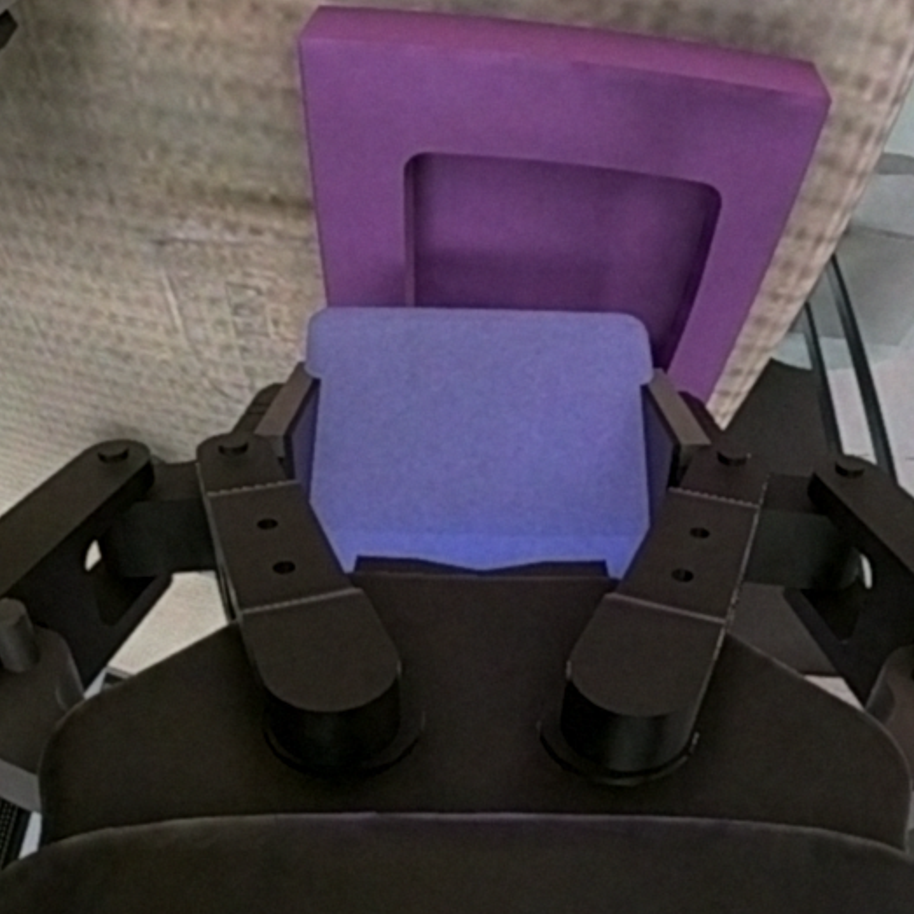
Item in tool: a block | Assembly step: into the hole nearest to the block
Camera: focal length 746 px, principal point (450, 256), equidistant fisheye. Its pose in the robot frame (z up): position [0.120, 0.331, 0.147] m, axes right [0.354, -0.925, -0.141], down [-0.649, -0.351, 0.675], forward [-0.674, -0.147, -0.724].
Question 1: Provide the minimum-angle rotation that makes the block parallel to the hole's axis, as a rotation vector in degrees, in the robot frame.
[-12, 15, 0]
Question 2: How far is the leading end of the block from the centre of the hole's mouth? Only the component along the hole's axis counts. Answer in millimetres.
18.4 mm
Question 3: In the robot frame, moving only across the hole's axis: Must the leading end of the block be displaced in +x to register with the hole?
yes
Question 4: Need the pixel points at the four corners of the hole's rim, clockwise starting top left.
(402, 144), (735, 184), (662, 387), (407, 358)
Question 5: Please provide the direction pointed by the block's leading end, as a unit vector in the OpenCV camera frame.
[0.04, -0.87, 0.49]
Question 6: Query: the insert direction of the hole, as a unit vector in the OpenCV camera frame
[0.14, -0.68, 0.72]
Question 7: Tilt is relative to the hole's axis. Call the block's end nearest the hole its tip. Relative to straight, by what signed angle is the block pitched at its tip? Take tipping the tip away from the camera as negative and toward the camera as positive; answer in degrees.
+18°
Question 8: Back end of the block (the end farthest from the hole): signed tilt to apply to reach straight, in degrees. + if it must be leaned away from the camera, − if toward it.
-18°
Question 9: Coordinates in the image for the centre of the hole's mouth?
(551, 283)
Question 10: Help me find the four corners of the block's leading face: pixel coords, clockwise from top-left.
(309, 299), (651, 308), (595, 411), (352, 404)
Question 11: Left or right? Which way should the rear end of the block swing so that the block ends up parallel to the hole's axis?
left
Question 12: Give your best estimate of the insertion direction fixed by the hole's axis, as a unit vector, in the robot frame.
[0.00, 0.00, -1.00]
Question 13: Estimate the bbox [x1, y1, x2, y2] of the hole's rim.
[402, 144, 735, 387]
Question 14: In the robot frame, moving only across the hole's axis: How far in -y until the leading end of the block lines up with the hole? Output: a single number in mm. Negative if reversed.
10.5
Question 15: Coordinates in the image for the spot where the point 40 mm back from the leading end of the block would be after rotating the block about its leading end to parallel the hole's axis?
(454, 513)
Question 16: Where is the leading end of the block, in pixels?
(477, 366)
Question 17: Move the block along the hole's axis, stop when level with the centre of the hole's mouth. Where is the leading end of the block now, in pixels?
(485, 310)
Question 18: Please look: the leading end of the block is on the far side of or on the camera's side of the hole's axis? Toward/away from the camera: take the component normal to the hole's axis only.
far side
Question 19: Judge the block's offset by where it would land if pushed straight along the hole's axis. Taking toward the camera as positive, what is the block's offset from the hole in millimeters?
-12.4 mm
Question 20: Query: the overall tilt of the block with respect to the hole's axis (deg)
19°
